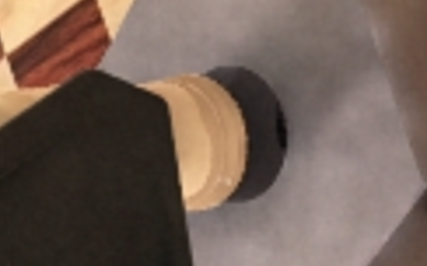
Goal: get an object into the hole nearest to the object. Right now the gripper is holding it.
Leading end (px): [197, 141]
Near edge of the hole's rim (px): [286, 126]
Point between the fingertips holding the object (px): [80, 113]
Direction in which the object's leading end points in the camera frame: [0.69, -0.06, 0.72]
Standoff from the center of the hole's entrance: 5 mm
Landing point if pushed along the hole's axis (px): [222, 138]
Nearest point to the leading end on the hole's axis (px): [207, 137]
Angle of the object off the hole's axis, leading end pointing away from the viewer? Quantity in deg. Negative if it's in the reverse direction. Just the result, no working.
-1
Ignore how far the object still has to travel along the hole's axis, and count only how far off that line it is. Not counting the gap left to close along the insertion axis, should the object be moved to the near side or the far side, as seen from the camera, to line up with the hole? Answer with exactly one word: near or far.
near
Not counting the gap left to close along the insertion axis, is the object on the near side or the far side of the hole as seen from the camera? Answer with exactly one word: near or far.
far
